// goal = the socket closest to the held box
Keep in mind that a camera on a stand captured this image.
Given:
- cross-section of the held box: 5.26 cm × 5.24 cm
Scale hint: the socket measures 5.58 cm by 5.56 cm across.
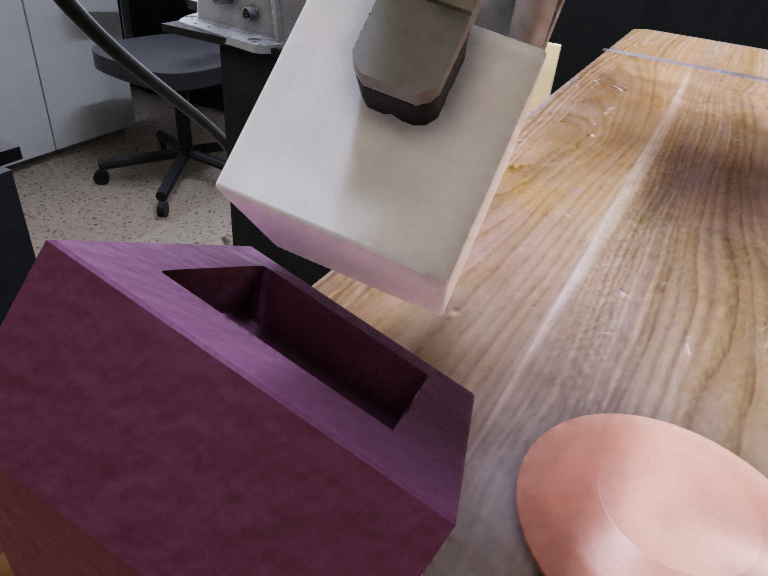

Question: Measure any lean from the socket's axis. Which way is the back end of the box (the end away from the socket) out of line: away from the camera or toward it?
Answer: Away from the camera

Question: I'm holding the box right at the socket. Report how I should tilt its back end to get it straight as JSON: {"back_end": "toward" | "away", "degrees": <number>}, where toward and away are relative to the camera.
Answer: {"back_end": "toward", "degrees": 15.9}

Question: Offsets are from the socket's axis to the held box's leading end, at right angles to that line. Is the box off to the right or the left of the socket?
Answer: It's off to the left.

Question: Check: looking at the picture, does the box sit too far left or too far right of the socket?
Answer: Too far left

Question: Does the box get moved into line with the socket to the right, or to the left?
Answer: right

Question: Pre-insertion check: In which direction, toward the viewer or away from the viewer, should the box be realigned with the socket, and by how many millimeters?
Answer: Toward the viewer, 7.8 mm

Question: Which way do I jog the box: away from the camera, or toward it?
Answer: toward

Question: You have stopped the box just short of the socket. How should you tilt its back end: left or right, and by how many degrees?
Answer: Right, 6.9°

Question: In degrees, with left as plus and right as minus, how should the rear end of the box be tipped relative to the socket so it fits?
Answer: -6.9°
